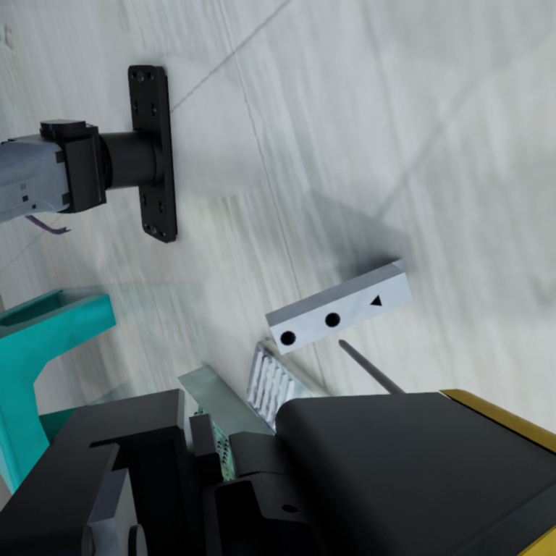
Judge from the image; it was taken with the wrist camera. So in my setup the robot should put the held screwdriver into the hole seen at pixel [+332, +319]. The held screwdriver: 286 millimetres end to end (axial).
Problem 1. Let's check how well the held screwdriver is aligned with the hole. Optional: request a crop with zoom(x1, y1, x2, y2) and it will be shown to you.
zoom(270, 290, 370, 390)
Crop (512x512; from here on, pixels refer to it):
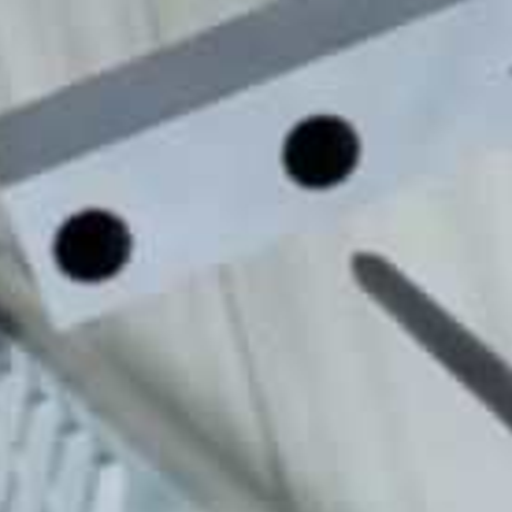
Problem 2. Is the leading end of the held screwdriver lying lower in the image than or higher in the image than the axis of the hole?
lower
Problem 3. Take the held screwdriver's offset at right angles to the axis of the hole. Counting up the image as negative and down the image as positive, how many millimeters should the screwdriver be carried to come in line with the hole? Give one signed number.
-14.7 mm
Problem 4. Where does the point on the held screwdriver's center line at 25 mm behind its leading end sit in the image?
[404, 301]
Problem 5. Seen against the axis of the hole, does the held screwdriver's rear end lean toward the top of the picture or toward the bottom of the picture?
up
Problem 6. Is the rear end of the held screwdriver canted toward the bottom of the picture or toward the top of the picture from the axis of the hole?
up
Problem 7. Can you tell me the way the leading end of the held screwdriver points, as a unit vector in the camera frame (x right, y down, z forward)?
[-0.10, -0.07, 0.99]
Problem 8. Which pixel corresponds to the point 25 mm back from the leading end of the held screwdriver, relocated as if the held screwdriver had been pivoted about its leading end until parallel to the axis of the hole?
[414, 340]
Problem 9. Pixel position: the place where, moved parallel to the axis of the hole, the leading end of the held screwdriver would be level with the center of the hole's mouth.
[355, 256]
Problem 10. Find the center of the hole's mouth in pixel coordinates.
[321, 152]
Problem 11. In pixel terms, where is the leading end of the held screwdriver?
[356, 258]
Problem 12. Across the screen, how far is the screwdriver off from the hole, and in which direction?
5.0 mm to the right
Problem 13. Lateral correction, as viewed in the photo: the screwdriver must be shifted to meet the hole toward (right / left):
Left
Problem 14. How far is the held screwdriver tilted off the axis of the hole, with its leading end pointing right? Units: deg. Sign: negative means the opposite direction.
3
